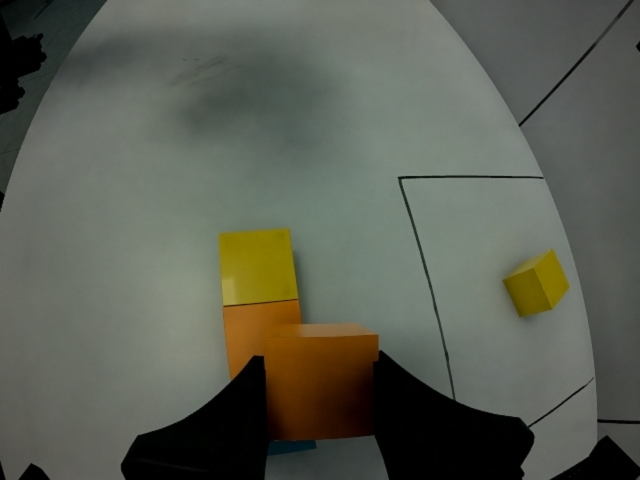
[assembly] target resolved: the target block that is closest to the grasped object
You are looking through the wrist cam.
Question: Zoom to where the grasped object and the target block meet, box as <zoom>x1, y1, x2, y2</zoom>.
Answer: <zoom>200, 210, 470, 480</zoom>
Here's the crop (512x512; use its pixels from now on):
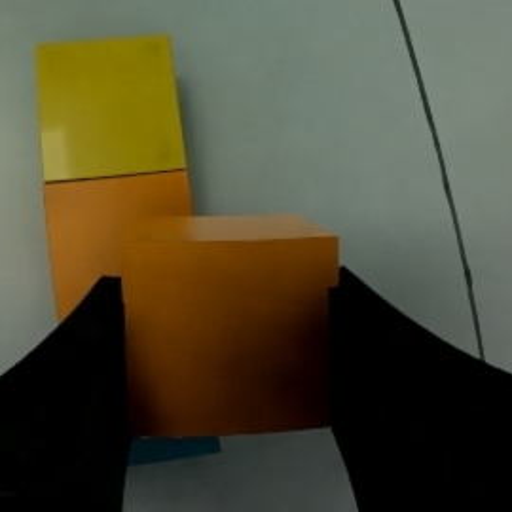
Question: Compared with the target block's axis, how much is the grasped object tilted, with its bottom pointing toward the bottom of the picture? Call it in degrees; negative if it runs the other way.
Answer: -11
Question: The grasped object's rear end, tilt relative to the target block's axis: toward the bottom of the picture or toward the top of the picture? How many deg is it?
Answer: 11 degrees down
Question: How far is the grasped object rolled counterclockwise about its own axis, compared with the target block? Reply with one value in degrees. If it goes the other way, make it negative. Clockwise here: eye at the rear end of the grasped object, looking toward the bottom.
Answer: -7
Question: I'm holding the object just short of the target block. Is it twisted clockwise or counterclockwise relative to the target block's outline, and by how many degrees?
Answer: Clockwise, 7 degrees.
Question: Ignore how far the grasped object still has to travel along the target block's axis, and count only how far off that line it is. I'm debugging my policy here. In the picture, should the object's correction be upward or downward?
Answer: Upward
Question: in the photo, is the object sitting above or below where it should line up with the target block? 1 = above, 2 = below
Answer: 2
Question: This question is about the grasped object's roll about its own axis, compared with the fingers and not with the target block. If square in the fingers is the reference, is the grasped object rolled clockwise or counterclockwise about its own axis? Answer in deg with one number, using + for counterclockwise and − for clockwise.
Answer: 0
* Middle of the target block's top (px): (124, 250)
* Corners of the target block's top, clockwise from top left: (41, 182), (188, 168), (209, 314), (58, 332)
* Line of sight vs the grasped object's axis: 15 degrees
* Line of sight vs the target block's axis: 1 degree
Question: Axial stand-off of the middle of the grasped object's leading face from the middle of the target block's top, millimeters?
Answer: Can't tell exactly from nearly end-on: probably 5 to 22 mm. A look from the side would help.
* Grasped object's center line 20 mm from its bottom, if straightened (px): (233, 297)
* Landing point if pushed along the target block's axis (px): (211, 291)
